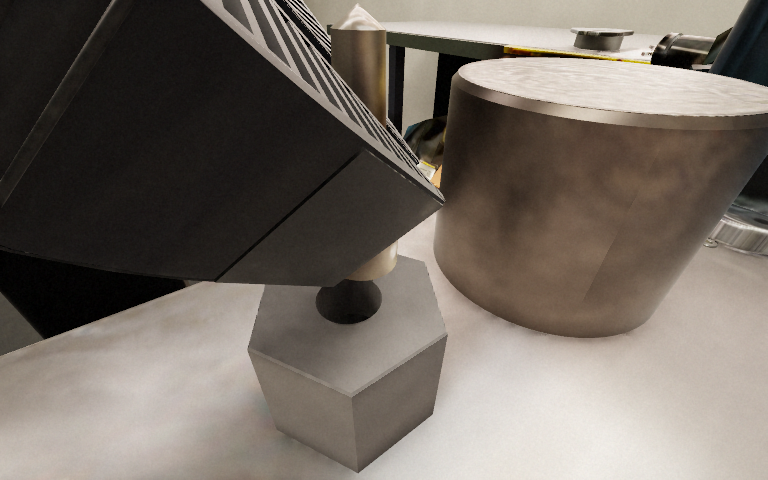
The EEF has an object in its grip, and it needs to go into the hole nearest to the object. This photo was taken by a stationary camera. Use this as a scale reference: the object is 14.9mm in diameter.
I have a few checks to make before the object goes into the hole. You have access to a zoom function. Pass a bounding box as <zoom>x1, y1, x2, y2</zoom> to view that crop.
<zoom>170, 0, 630, 460</zoom>
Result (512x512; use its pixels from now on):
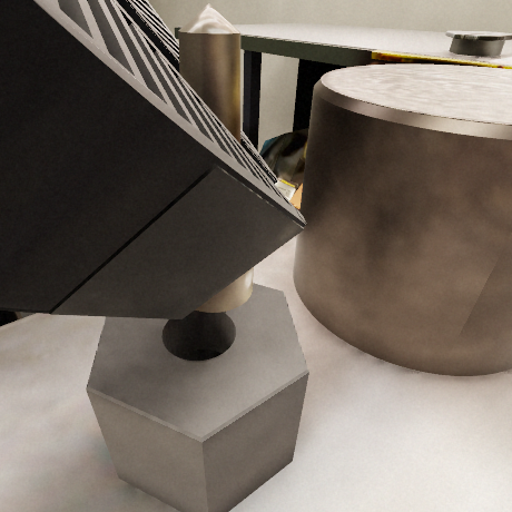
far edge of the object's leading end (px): [212, 264]
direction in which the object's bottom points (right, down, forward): [-0.02, 0.82, 0.57]
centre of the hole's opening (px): [199, 331]
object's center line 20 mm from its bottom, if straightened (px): [210, 190]
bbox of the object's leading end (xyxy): [174, 264, 252, 312]
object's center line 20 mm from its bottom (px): [212, 189]
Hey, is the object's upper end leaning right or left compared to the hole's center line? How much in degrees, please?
1 degree right
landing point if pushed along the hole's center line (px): [215, 332]
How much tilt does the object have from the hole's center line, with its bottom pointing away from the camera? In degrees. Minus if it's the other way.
-1
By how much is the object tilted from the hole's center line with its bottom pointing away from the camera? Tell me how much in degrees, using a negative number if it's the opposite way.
-1
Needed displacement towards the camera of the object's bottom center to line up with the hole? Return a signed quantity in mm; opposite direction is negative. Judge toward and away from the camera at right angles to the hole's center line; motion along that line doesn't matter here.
-0.6
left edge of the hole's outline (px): [161, 334]
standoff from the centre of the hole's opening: 12.7 mm
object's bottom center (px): [213, 286]
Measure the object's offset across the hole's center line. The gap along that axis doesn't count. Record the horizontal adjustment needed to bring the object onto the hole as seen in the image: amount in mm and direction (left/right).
3.5 mm left
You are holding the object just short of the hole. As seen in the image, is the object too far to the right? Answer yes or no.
Yes
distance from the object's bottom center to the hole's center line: 3.5 mm
